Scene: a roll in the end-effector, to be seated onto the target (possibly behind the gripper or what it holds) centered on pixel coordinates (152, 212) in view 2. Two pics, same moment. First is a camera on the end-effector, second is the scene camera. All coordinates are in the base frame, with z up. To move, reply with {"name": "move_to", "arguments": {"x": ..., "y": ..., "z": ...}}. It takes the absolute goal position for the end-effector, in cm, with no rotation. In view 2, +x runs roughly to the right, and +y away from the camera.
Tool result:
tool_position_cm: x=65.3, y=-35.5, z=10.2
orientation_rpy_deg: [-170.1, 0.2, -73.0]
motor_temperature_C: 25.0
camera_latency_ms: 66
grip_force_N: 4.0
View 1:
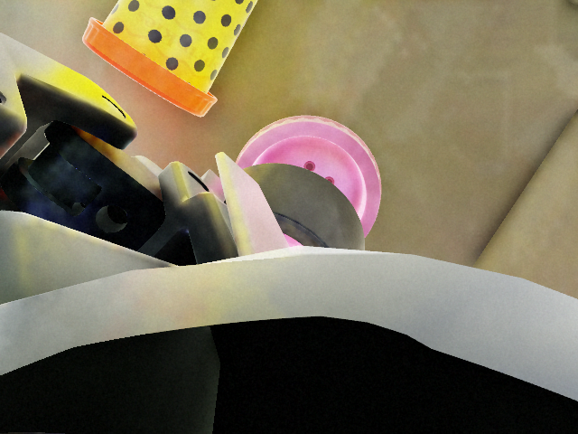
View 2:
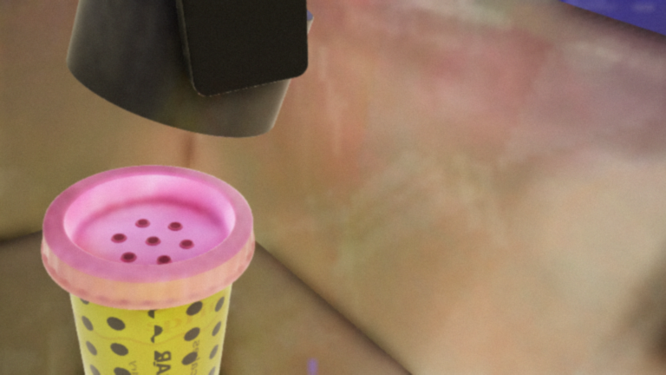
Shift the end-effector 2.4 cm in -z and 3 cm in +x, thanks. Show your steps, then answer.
Now at x=65.3, y=-35.5, z=10.2
Move by x=3.0, y=0.0, z=-2.4
x: 65.3 + 3.0 = 68.3
y: -35.5 + 0.0 = -35.5
z: 10.2 - 2.4 = 7.8
Answer: {"name": "move_to", "arguments": {"x": 68.3, "y": -35.5, "z": 7.8}}
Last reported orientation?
[-170.1, 0.2, -73.0]
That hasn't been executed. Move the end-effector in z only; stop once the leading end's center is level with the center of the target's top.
{"name": "move_to", "arguments": {"x": 65.3, "y": -35.5, "z": 6.9}}
